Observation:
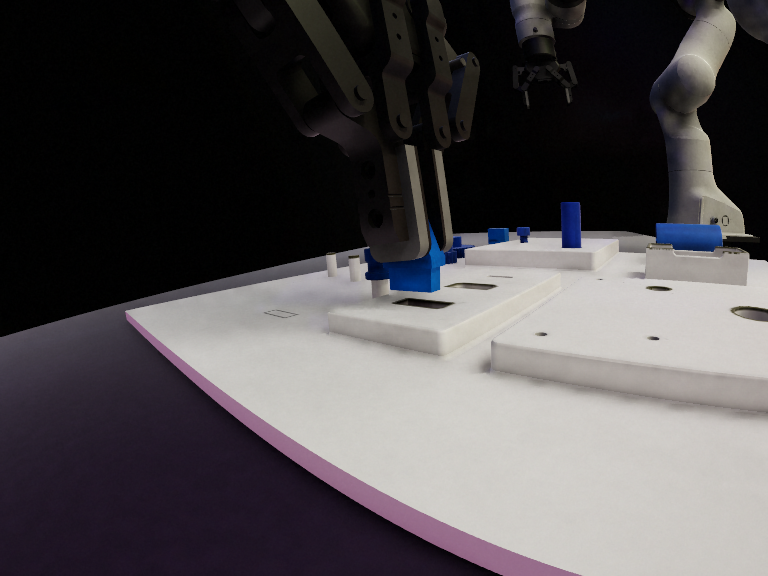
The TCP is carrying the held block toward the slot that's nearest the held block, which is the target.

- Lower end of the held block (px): (414, 289)
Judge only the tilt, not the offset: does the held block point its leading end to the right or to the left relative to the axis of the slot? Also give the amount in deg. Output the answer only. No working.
0 deg
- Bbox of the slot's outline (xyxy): [393, 298, 452, 308]
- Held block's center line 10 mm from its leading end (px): (413, 262)
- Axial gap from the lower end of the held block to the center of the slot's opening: 4.8 mm
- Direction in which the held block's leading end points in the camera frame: [0.06, 0.98, 0.18]
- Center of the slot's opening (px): (422, 303)
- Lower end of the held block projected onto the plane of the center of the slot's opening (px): (415, 302)
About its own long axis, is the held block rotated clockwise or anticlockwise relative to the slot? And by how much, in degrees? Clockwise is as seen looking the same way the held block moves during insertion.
6 deg anticlockwise
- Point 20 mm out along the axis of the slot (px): (419, 248)
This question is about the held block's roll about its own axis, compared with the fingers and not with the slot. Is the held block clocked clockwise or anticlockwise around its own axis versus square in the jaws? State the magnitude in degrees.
4 deg anticlockwise
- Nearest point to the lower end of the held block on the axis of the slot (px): (421, 290)
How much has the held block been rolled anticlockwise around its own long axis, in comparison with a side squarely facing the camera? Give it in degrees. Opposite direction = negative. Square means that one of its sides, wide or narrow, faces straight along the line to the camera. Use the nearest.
-32
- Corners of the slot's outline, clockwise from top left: (393, 303), (407, 298), (452, 303), (438, 308)
